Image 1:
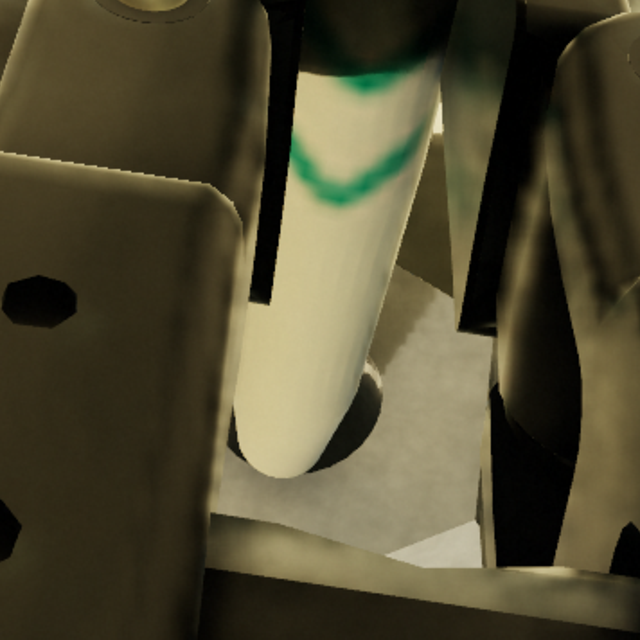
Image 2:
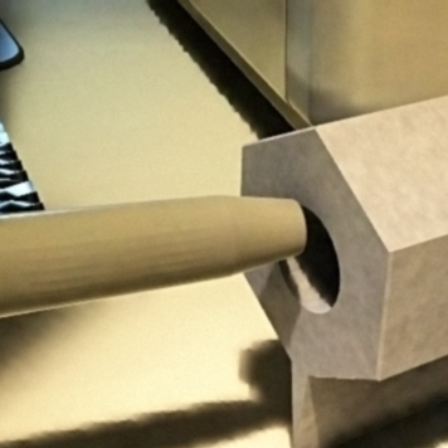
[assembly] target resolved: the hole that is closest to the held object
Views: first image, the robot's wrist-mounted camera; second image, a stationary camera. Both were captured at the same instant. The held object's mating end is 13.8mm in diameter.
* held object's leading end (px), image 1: (280, 439)
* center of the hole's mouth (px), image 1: (296, 396)
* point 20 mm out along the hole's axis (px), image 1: (275, 267)
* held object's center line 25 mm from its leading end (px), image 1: (311, 284)
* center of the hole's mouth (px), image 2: (306, 259)
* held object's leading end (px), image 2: (297, 226)
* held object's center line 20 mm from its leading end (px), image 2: (169, 243)
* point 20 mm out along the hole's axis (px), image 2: (195, 293)
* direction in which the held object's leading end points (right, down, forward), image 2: [0.90, -0.15, 0.41]
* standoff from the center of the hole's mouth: 2.3 mm
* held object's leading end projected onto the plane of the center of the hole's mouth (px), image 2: (309, 222)
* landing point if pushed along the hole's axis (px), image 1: (282, 453)

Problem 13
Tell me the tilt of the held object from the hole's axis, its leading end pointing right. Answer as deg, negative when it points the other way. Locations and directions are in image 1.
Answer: -12

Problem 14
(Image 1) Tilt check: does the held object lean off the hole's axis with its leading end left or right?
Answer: left

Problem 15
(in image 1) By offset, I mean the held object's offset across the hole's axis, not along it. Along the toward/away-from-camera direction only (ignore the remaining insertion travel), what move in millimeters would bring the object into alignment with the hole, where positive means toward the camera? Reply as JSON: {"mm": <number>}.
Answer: {"mm": -6.2}

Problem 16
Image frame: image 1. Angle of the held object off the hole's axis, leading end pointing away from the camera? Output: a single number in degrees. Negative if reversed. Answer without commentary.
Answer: 5
